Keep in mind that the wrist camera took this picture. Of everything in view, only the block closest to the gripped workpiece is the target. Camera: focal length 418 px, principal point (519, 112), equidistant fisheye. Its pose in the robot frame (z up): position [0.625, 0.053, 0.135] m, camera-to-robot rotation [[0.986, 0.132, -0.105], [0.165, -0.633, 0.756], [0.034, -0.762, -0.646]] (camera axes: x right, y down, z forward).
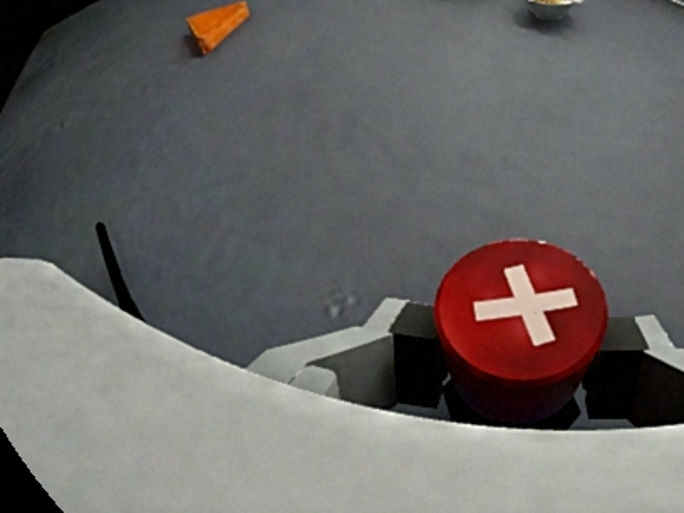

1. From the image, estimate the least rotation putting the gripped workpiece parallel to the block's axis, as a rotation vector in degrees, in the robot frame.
[5, 0, 0]
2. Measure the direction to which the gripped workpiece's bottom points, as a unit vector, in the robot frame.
[0.01, -0.10, -1.00]
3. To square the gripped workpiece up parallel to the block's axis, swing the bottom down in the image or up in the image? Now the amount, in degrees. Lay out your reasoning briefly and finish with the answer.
Bottom at (515, 364)
30 mm back along its center line: (521, 305)
If it were straight, that would be at (520, 320)
The difference has a component of 14.6 px up in the image
At about 5.13 px/mm, that's 14.6 / 5.13 = 2.8 mm
Its top leans asin(2.8 / 30) = 5° that way, so its bottom points down in the image
Answer: 5 degrees up
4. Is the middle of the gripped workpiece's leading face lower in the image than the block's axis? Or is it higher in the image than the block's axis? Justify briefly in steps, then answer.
Bottom at (515, 364), block at (510, 402)
Gap along the axis ≈ 2.4 mm
Pushed straight on, it lands at (515, 366)
Its miss has a component of 35.5 px up in the image
Scale that way ≈ 3.9 px/mm
Offset = 35.5 / 3.9 = 9.1 mm
Answer: higher
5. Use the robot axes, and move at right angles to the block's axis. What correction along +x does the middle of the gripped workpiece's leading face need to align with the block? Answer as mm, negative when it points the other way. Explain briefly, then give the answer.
Move right ≈ -1.1 mm, along [0.99, 0.17, 0.00]
Move down in the image ≈ 9.1 mm, along [0.17, -0.99, 0.00]
x: -1.1 × 0.99 + 9.1 × 0.17 = 0.5 mm
Answer: 0.5
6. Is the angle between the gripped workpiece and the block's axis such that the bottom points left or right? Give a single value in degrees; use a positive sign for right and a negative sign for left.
0
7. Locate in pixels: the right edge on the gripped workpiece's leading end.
(581, 363)
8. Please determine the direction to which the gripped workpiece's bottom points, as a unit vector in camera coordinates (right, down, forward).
[-0.04, 0.82, 0.57]
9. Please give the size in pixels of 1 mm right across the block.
4.4
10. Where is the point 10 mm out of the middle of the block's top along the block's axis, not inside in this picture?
(511, 394)
